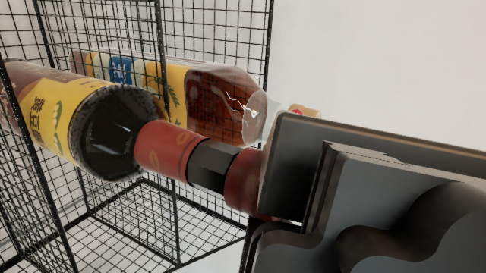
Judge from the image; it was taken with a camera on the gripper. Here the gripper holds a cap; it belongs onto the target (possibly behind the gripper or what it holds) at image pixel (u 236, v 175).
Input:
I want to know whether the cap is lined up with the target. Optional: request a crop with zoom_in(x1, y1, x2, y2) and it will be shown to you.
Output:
zoom_in(190, 120, 300, 230)
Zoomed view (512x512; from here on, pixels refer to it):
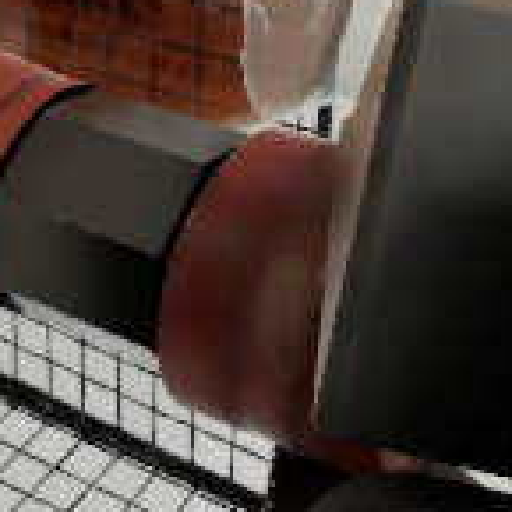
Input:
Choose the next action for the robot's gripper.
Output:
Move the cap 2.4 mm nearer to the camera. Then guide it straight on.
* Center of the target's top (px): [218, 257]
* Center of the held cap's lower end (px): [229, 262]
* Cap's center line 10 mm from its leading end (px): [310, 292]
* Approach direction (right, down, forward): [-0.87, -0.25, 0.43]
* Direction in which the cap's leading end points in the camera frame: [-0.86, -0.24, 0.44]
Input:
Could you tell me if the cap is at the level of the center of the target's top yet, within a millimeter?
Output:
Yes
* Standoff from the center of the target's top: 0.4 mm
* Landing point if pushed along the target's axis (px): [226, 261]
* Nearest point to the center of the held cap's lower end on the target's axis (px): [221, 258]
